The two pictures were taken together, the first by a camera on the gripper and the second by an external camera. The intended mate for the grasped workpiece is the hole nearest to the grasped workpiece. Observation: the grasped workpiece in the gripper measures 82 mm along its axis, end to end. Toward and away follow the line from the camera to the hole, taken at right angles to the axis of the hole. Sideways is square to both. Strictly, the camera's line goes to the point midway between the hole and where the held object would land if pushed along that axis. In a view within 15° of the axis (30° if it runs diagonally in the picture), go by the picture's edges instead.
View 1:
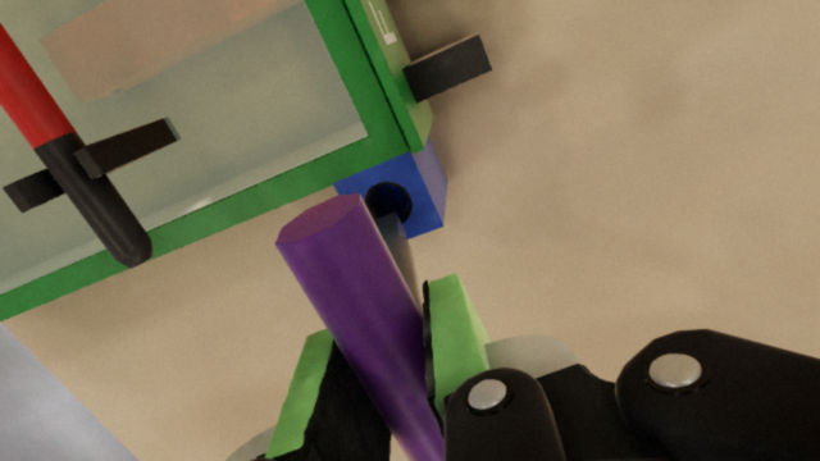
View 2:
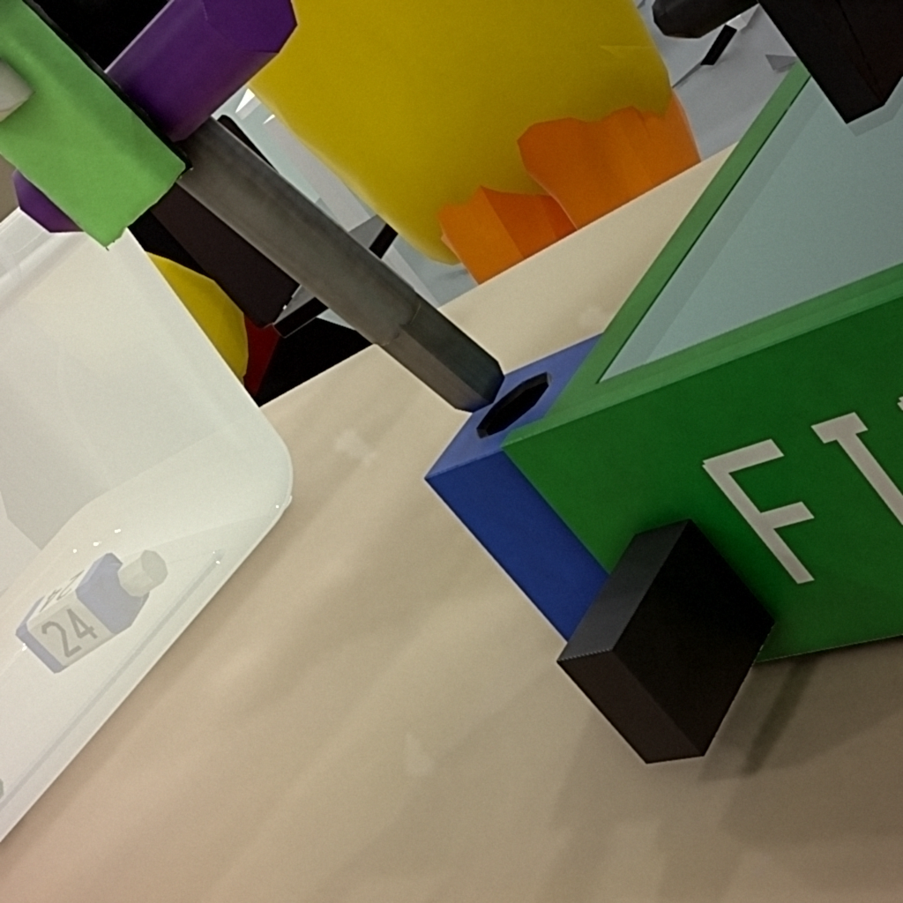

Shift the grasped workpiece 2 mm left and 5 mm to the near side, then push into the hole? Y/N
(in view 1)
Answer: No. Tilt the grasped workpiece's tail end 9° left and 5° to the far side, pivoting on its leading end. Then make that move, and slide it straight in.
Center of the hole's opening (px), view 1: [388, 204]
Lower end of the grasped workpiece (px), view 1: [389, 223]
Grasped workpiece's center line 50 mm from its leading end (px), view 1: [396, 302]
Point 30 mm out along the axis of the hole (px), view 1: [372, 244]
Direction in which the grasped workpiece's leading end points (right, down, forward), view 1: [-0.07, -0.38, 0.92]
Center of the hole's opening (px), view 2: [513, 404]
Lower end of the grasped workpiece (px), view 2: [489, 395]
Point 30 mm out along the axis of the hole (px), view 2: [399, 268]
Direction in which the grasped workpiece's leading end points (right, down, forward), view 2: [0.73, 0.59, 0.34]
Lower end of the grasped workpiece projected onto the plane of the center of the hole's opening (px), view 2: [498, 406]
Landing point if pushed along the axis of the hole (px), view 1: [390, 220]
